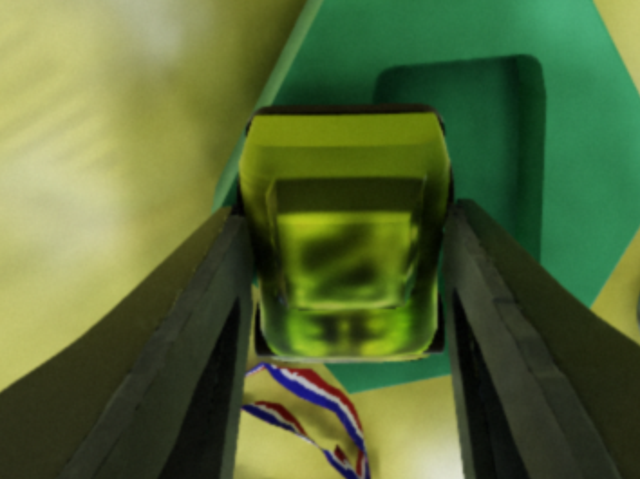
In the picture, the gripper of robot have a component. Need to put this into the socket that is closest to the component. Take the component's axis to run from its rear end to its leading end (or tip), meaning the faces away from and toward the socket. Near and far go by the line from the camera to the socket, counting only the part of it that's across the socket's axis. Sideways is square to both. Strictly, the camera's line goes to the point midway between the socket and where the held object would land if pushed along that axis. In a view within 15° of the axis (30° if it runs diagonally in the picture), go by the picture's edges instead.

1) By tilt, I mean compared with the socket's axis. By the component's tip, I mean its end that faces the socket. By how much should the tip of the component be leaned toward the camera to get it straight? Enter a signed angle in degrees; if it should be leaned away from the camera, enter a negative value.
-5°
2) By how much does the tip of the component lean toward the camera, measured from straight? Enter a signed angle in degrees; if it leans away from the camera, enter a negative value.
5°
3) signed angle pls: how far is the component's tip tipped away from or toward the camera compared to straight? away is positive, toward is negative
-5°
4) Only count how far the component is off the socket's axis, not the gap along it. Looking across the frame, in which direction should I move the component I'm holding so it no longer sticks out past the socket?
To the right.
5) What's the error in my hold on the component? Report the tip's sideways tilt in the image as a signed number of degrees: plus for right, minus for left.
13°
